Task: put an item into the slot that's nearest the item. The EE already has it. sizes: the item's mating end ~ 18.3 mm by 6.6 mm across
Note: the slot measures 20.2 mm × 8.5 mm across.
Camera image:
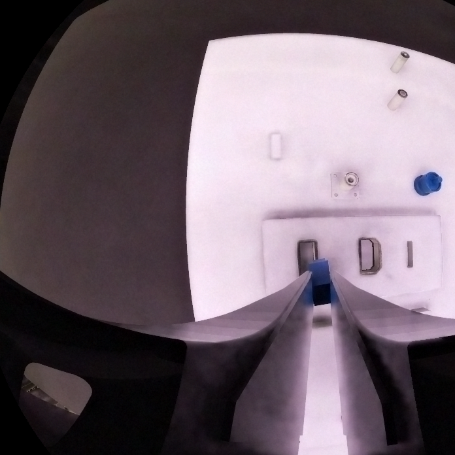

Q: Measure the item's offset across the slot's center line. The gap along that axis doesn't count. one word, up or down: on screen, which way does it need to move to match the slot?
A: up

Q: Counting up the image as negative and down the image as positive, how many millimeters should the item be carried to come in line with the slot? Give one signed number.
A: -7.5 mm

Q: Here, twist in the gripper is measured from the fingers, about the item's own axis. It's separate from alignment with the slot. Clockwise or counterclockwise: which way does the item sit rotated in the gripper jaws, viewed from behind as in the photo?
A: Counterclockwise

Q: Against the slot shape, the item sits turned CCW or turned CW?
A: CCW

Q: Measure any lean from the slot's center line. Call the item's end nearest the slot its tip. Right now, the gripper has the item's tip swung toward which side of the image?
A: Right

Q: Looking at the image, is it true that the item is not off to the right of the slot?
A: No

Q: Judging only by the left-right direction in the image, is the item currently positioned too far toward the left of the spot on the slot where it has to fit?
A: No

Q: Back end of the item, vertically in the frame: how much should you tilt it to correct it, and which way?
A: 11.0°, up

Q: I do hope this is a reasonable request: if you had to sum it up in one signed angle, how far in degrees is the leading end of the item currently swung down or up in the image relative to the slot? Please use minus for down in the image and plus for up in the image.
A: +11.0°

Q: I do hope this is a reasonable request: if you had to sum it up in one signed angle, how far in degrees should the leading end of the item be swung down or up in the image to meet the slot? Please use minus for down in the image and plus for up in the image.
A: -11.0°
